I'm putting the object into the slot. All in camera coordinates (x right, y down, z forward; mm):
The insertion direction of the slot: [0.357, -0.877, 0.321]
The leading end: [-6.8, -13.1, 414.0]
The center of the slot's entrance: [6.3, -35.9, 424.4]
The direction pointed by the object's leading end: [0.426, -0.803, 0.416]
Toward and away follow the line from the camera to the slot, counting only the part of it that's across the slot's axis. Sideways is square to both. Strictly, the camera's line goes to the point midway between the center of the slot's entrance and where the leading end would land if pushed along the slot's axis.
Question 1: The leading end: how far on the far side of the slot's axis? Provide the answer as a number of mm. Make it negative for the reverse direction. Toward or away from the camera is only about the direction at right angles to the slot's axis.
-1.4
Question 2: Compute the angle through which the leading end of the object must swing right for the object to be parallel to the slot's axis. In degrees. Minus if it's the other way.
-5
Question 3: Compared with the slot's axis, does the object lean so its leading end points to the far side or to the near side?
far side
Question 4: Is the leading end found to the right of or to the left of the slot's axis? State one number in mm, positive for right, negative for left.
-3.6
